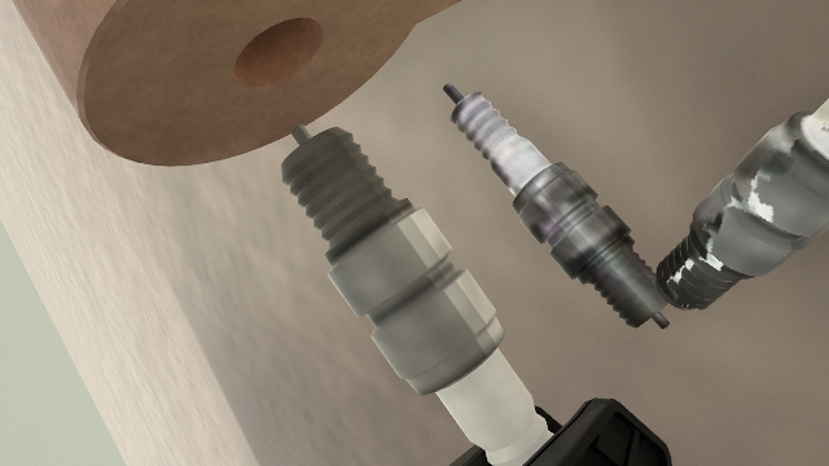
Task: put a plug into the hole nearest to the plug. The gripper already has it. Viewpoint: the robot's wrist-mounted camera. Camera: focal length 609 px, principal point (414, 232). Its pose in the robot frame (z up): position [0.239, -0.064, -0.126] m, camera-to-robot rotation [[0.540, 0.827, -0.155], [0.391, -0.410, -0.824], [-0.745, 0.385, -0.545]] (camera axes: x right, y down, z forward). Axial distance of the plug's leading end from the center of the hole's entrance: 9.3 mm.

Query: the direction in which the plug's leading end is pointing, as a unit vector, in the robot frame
[-0.99, 0.11, 0.11]
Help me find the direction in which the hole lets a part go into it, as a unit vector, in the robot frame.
[-1.00, 0.00, 0.00]
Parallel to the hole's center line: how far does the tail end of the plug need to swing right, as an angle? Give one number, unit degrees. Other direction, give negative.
-3
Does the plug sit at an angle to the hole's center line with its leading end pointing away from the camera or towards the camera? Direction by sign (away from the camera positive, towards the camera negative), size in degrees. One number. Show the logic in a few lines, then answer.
If it were straight, the plug would be seen about 67° from end-on
It's seen about 75° from end-on
Its tail end leans 75 - 67 = 8° away from the camera, so its leading end points towards the camera
Final answer: -8
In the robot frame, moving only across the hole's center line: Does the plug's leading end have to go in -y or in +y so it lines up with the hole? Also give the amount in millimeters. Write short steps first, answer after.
Move right ≈ 4.1 mm, along [0.00, 0.51, -0.86]
Move away from the camera ≈ -4.2 mm, along [0.00, -0.86, -0.51]
y: 4.1 × 0.51 + -4.2 × -0.86 = 5.7 mm
Final answer: 5.7 mm +y
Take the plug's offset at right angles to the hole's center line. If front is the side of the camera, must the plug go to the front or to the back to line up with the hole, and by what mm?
To the front, 4.2 mm.
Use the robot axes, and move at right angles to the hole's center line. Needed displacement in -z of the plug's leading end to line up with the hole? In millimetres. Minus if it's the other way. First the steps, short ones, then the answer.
Move right ≈ 4.1 mm, along [0.00, 0.51, -0.86]
Move away from the camera ≈ -4.2 mm, along [0.00, -0.86, -0.51]
z: 4.1 × -0.86 + -4.2 × -0.51 = -1.4 mm
Final answer: 1.4
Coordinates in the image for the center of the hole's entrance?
(279, 54)
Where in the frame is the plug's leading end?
(294, 126)
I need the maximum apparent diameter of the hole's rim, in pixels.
101
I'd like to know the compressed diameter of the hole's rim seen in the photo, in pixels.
52
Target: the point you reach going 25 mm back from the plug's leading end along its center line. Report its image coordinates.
(387, 256)
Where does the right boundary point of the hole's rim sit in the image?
(322, 27)
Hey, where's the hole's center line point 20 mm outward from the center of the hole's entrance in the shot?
(348, 160)
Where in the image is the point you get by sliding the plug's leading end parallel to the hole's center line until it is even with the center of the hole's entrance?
(264, 79)
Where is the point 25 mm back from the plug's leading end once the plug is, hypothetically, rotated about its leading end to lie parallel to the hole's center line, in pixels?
(379, 259)
